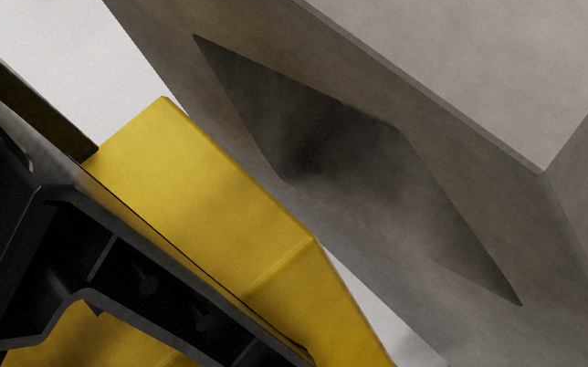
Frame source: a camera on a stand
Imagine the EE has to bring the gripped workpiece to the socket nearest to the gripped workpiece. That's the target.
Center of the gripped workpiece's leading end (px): (287, 240)
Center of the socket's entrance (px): (344, 164)
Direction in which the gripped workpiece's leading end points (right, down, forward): [0.76, -0.63, 0.19]
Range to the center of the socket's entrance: 23.9 cm
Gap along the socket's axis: 13.8 mm
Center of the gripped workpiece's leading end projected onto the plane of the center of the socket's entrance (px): (340, 174)
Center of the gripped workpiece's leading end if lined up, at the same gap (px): (290, 231)

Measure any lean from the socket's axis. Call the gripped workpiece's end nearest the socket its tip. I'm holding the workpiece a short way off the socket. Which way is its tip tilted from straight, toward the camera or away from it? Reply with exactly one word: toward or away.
toward

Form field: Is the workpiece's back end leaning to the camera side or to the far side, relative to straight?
The back end leans 5° to the far side.

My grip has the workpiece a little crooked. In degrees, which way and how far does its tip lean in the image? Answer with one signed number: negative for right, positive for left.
-10°

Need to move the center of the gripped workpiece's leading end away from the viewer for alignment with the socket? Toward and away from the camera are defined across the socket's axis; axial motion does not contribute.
No

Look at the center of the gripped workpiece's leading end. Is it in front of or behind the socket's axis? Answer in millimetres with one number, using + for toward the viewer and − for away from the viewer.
-6.4
